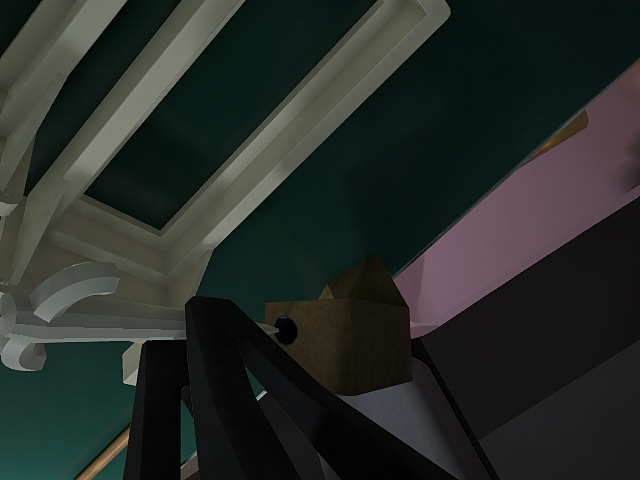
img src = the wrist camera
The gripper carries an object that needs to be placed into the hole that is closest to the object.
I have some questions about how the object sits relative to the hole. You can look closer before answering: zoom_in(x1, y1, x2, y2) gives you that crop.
zoom_in(240, 270, 340, 370)
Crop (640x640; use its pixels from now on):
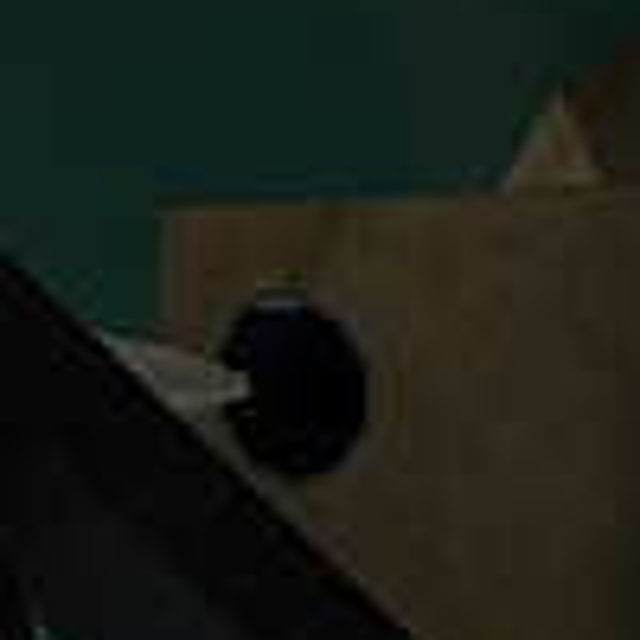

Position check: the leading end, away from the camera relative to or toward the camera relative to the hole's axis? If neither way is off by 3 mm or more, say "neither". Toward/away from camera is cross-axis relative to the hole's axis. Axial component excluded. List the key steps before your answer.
Leading end at x=242, y=385, hole at x=289, y=385
Gap along the axis ≈ 1.9 mm
Pushed straight in, it lands at x=263, y=386
Its miss has a component of 26.6 px away from the camera
Scale that way ≈ 16.48 px/mm
Offset = 26.6 / 16.48 = 1.6 mm
So: neither

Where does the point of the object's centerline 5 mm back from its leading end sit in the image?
x=183, y=382

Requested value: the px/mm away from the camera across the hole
16.6

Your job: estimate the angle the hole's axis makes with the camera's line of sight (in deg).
33 degrees

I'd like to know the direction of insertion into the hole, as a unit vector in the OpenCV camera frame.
[0.48, 0.18, 0.86]

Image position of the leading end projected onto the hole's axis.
x=269, y=385

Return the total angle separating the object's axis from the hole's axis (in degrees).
2 degrees
